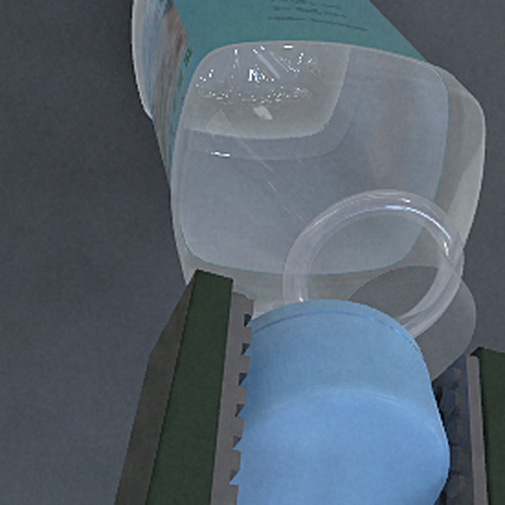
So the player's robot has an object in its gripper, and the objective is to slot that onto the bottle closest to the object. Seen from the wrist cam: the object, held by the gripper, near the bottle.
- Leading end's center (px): x=317, y=388
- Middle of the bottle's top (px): x=375, y=278
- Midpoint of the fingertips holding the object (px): x=328, y=373
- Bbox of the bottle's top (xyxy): [284, 193, 464, 354]
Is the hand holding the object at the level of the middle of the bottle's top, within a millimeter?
No
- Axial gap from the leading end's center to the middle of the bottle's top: 33.7 mm
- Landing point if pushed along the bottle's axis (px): x=271, y=268
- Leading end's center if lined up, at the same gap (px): x=438, y=392
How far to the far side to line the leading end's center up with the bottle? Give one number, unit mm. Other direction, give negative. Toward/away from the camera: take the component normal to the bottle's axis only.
+11.0
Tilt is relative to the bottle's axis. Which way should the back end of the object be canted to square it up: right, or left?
It should be canted right.
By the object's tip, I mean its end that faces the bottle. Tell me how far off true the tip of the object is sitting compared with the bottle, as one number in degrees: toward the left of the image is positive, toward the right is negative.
-7.2°
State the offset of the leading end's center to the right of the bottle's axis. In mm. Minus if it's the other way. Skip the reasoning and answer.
-15.8
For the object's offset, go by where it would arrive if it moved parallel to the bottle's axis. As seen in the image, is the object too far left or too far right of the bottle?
Too far left
